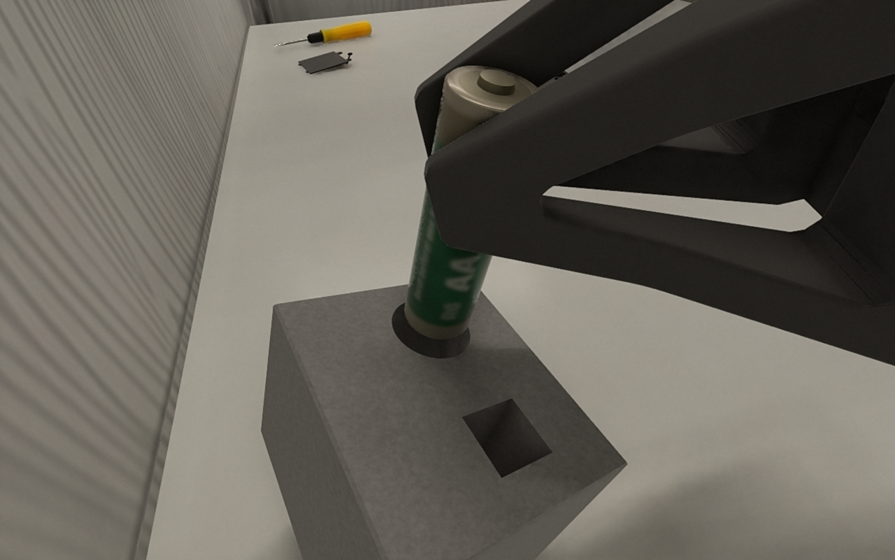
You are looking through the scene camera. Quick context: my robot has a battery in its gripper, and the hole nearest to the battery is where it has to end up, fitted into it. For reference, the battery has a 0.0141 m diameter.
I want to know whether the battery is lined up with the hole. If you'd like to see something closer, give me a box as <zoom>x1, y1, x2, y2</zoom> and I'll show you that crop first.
<zoom>320, 200, 510, 390</zoom>
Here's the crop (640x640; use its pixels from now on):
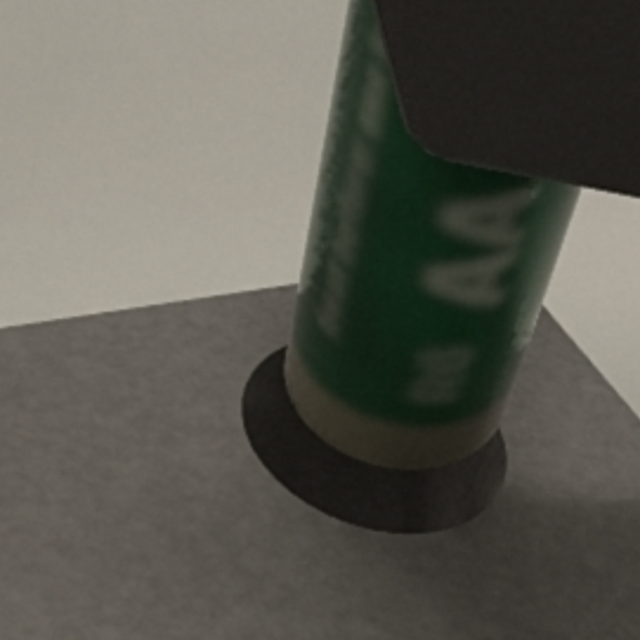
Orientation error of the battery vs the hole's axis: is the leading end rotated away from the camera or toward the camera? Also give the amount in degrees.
10° away
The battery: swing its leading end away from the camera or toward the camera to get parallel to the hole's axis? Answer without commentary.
Toward
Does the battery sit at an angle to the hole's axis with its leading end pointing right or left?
Right
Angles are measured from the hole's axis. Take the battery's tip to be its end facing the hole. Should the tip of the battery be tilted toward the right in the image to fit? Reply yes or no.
no
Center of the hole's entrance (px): (376,428)
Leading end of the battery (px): (394,386)
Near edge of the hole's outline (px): (340,520)
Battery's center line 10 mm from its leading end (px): (423,277)
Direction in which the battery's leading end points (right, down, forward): [-0.18, 0.69, 0.70]
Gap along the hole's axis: 4 mm
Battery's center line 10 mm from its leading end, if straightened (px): (442,264)
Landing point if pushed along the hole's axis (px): (378,428)
